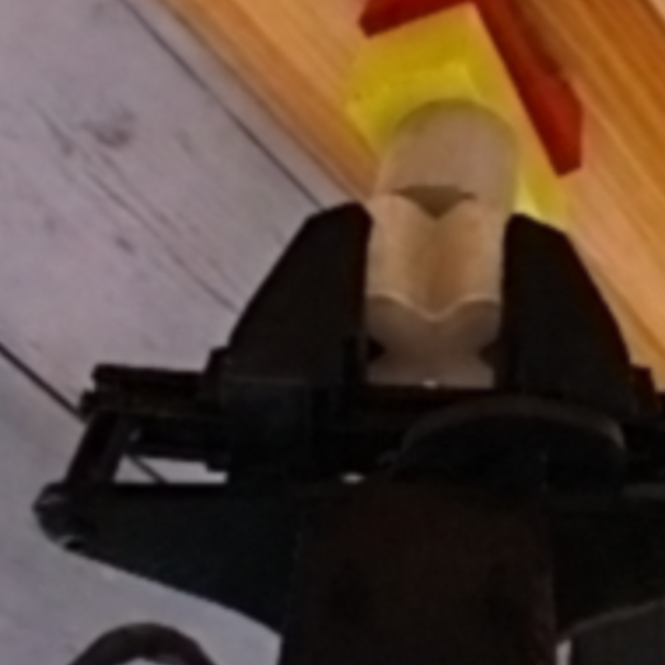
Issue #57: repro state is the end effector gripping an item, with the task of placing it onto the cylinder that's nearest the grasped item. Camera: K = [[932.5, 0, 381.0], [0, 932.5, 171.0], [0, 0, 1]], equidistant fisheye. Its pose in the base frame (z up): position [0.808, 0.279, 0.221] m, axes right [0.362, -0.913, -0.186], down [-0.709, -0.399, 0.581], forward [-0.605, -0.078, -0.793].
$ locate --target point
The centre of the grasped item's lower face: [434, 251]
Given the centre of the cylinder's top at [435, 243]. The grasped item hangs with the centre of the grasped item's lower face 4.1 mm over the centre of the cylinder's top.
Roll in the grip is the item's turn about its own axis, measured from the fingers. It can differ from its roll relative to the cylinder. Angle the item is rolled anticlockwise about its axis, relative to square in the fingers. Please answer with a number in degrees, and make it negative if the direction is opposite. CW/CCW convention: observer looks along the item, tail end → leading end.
1

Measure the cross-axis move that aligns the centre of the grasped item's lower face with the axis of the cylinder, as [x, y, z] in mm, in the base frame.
[-1.6, -0.3, 0.0]

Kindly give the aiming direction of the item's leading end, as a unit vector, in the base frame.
[-0.03, 0.12, -0.99]

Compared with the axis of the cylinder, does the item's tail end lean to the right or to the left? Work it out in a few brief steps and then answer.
Leading end at [434, 251]
20 mm back along its center line: [431, 330]
If it were straight, that would be at [417, 328]
The difference has a component of 14.3 px to the right
At about 5.96 px/mm, that's 14.3 / 5.96 = 2.4 mm
Its tail end leans asin(2.4 / 20) = 7° that way, so its leading end points to the left
Final answer: right
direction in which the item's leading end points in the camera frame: [0.07, -0.60, 0.80]
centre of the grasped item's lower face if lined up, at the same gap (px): [432, 257]
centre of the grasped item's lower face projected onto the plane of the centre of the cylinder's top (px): [437, 237]
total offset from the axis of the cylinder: 1.7 mm
